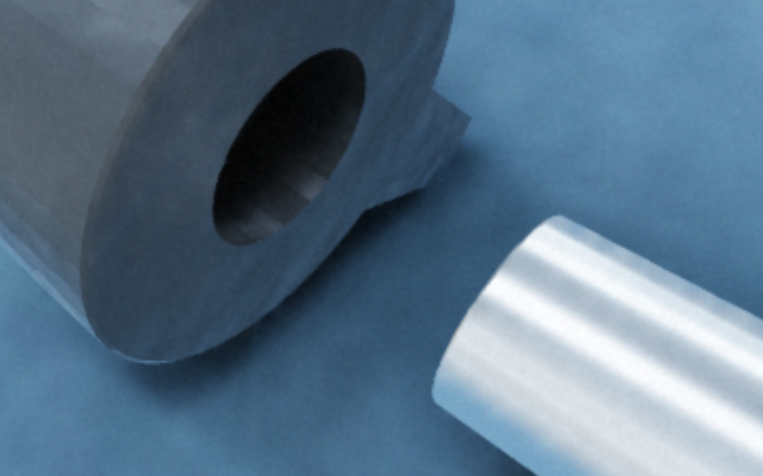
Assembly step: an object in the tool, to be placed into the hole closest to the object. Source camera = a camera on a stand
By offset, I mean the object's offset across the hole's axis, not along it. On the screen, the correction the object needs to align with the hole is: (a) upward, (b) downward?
(a) upward
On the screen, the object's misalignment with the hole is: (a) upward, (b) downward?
(b) downward
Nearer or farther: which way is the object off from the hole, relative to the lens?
Farther
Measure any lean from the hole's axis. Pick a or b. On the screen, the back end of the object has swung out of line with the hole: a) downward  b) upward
b
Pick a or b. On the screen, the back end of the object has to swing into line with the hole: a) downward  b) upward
a
